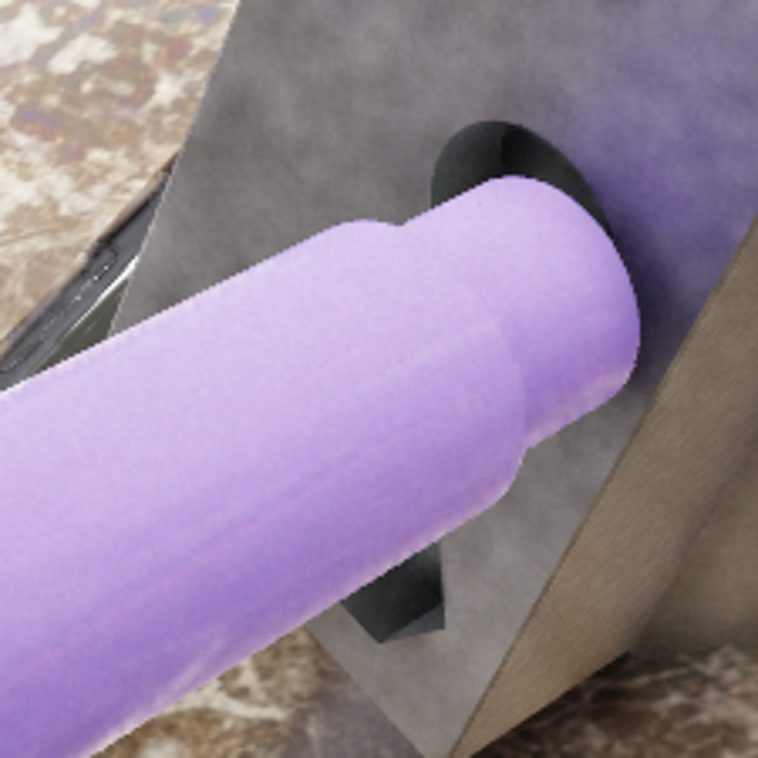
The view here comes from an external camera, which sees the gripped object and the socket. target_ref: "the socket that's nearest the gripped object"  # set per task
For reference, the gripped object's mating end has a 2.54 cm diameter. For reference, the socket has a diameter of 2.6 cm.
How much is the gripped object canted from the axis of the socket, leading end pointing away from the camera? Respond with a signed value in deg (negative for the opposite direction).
0
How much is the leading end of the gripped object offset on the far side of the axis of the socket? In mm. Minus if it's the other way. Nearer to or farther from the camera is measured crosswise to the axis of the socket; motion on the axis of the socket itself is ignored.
-1.6
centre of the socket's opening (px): (524, 240)
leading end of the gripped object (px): (550, 289)
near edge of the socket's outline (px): (597, 198)
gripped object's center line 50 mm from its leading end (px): (193, 489)
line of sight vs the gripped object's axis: 50 deg
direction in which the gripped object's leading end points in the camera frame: [0.69, -0.37, 0.62]
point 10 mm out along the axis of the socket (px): (457, 277)
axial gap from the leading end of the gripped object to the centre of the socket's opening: 1.5 mm
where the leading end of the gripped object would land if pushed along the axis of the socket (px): (560, 283)
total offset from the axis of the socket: 5.9 mm
